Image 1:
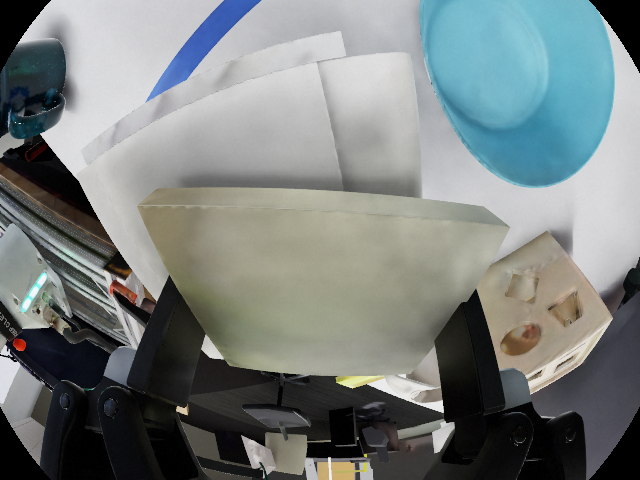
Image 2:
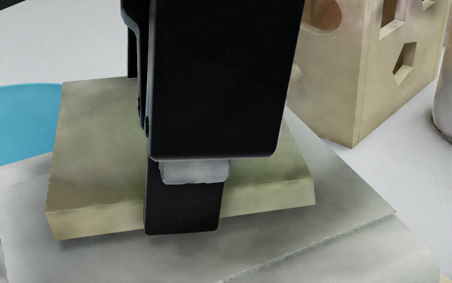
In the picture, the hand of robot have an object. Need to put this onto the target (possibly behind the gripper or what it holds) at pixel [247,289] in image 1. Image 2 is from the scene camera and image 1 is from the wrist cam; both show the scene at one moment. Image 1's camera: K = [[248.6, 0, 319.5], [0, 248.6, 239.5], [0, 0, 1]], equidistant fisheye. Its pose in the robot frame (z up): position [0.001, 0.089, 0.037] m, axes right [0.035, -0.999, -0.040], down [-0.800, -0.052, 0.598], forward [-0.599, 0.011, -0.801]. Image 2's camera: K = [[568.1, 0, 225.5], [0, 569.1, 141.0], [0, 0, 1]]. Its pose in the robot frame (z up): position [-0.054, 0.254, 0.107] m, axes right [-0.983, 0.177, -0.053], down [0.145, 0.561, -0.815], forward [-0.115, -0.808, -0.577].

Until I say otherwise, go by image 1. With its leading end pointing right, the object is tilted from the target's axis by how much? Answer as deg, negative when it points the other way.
-1
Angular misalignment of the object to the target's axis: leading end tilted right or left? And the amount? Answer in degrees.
left, 1°
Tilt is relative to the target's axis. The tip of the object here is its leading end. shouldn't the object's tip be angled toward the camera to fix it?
no
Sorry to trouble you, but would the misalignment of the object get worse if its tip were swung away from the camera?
No
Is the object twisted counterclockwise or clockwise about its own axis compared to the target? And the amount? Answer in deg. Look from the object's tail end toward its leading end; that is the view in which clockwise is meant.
clockwise, 13°
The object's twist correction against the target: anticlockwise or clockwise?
The twist correction is anticlockwise.
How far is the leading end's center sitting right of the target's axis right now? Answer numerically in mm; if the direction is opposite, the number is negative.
23
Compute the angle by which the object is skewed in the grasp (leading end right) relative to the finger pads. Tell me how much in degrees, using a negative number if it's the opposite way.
-1
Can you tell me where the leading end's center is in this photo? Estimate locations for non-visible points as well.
(318, 305)
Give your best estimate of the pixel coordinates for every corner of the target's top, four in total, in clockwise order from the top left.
(88, 162), (318, 59), (371, 360), (232, 364)
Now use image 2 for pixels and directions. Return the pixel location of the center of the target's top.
(184, 199)
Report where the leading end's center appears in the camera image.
(177, 148)
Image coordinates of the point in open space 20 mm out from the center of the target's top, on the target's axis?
(177, 149)
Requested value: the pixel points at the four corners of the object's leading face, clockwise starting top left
(62, 105), (261, 85), (323, 203), (54, 241)
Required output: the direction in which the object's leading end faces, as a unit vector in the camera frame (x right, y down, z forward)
[0.00, 0.83, 0.57]
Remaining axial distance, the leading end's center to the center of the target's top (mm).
4 mm
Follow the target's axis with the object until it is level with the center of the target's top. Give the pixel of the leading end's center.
(178, 156)
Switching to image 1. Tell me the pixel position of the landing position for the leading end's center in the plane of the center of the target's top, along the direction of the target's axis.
(319, 296)
